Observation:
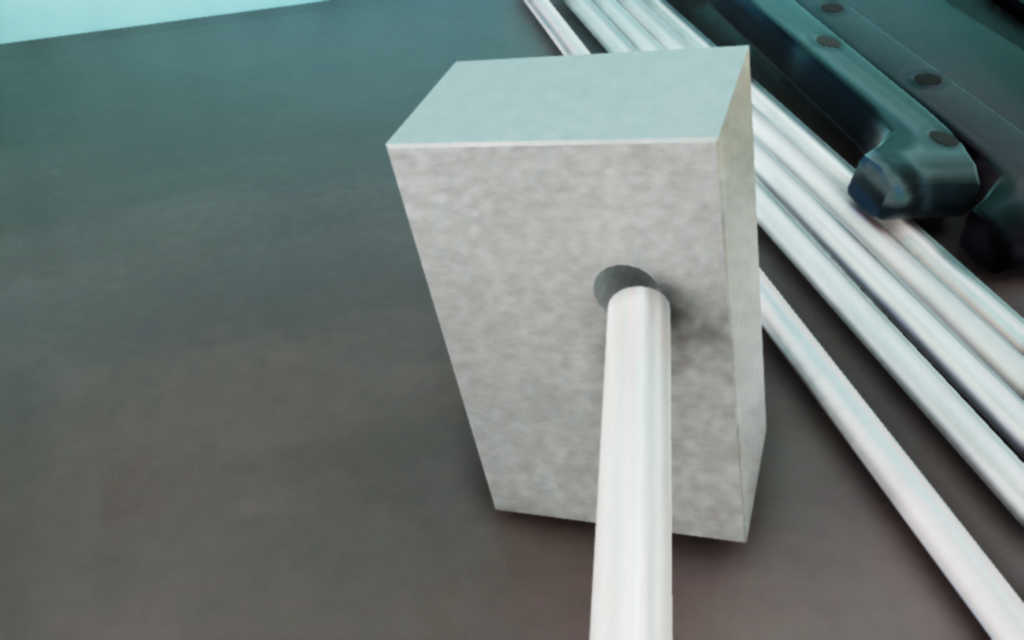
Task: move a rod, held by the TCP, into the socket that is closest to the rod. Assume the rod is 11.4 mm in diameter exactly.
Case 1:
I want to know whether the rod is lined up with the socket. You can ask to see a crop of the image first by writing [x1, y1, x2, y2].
[490, 200, 780, 490]
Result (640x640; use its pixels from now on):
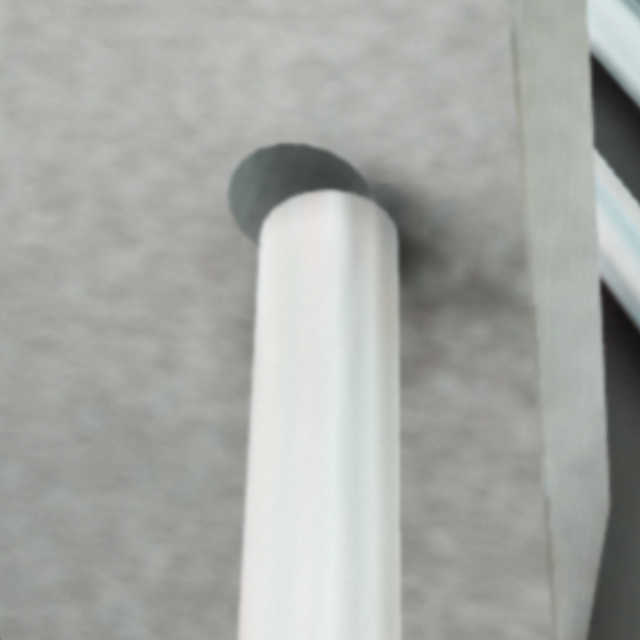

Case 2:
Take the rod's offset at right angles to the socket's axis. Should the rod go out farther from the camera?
Yes

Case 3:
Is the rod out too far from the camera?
No

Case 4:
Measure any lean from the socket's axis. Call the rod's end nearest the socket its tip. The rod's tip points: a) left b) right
a

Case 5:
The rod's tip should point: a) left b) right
b

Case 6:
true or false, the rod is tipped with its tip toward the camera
true
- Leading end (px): (328, 238)
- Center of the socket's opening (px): (302, 205)
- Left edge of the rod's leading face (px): (262, 225)
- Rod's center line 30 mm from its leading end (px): (321, 526)
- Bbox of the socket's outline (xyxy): [228, 143, 377, 265]
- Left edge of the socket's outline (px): (229, 179)
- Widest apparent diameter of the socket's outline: 153 px
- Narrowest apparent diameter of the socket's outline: 117 px
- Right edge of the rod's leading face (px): (395, 251)
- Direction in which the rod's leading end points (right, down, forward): [0.11, -0.73, 0.68]
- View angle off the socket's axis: 40°
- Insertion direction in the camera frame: [0.32, -0.62, 0.72]
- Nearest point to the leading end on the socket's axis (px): (291, 232)
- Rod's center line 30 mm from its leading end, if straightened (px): (239, 485)
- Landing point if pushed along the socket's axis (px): (338, 211)
